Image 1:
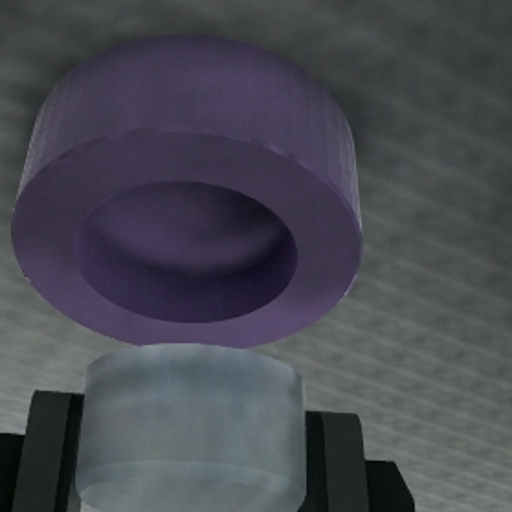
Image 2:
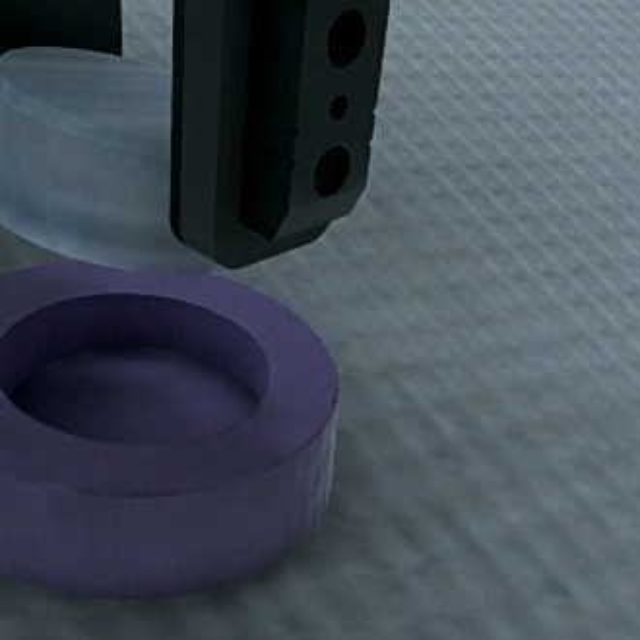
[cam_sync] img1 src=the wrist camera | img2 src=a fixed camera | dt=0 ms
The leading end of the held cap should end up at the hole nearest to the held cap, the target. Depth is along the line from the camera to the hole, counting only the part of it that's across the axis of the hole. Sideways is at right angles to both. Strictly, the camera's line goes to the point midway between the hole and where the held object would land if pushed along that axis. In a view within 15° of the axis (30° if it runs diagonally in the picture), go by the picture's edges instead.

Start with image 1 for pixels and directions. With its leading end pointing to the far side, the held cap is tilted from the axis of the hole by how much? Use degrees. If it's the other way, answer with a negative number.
-11
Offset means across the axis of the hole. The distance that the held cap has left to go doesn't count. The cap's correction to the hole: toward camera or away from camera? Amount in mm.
Toward camera, 2.0 mm.
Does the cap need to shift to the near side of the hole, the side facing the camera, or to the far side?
near
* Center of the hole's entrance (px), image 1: [184, 258]
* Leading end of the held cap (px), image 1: [193, 385]
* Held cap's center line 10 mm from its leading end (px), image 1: [190, 454]
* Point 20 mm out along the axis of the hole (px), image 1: [175, 368]
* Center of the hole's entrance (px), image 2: [138, 364]
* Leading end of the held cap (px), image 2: [124, 219]
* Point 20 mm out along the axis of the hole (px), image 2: [129, 242]
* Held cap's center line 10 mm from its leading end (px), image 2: [131, 146]
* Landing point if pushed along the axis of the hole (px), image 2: [133, 350]
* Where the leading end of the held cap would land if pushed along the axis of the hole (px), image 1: [200, 267]
